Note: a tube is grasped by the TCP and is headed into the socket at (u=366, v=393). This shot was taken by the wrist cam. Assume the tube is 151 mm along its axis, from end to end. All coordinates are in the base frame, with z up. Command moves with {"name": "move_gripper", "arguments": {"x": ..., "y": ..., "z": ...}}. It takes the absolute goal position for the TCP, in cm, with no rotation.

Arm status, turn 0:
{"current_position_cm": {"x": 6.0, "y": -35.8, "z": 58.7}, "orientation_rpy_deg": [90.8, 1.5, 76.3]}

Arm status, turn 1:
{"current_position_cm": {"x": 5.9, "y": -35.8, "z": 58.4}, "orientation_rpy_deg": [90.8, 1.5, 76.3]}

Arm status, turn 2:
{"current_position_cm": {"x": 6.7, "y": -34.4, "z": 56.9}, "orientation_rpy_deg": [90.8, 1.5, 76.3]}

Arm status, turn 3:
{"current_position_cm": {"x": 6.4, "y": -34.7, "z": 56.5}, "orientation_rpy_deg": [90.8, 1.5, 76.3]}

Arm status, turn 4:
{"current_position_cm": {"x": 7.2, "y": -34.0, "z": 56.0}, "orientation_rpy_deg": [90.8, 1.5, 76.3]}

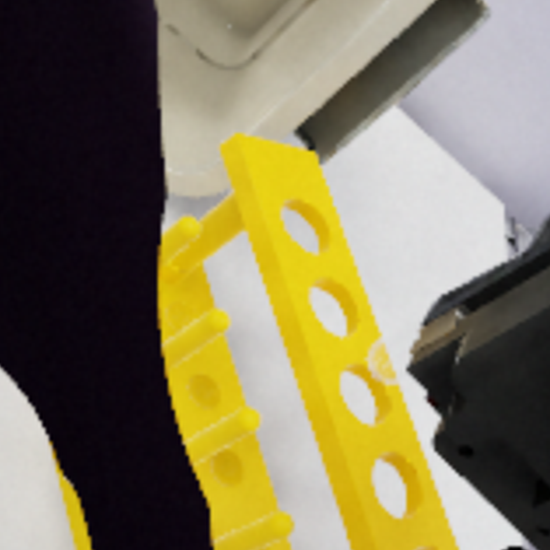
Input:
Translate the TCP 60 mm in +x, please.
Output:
{"name": "move_gripper", "arguments": {"x": 13.2, "y": -34.0, "z": 56.0}}
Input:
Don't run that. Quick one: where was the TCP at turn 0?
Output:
{"x": 6.0, "y": -35.8, "z": 58.7}
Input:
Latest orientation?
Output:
[90.8, 1.5, 76.3]
